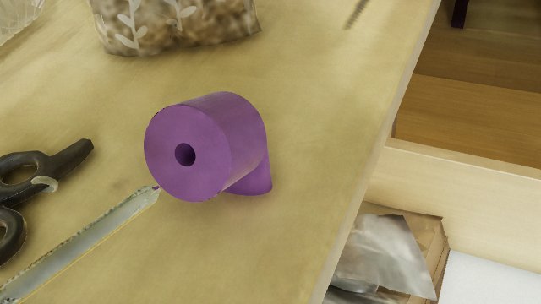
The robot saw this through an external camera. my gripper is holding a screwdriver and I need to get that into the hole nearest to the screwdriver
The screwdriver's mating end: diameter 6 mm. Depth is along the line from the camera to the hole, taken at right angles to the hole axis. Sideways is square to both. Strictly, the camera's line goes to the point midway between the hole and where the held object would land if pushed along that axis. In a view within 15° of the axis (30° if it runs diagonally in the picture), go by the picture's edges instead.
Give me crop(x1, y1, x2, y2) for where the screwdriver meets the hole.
crop(70, 80, 270, 280)
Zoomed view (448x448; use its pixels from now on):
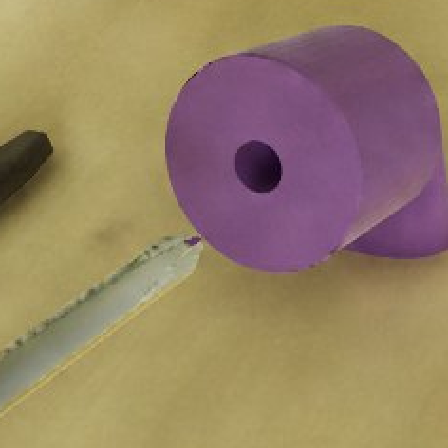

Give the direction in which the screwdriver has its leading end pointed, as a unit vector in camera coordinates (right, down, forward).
[0.49, -0.43, 0.76]

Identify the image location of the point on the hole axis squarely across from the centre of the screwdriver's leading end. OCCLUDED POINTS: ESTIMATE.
(179, 204)

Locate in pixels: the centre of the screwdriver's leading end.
(197, 241)

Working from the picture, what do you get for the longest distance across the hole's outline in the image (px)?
55 px

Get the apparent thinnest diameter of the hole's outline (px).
45 px

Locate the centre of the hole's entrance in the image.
(258, 167)

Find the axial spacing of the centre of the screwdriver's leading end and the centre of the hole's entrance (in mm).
19.5 mm

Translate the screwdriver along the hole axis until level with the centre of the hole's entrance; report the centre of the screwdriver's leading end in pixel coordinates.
(273, 199)

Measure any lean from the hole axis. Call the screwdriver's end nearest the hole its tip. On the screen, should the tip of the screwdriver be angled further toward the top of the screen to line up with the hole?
No

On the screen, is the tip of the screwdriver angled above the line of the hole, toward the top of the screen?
Yes

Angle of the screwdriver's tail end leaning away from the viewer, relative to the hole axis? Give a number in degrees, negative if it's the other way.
12

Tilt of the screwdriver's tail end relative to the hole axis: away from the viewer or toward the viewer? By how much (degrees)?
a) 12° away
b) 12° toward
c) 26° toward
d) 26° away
a
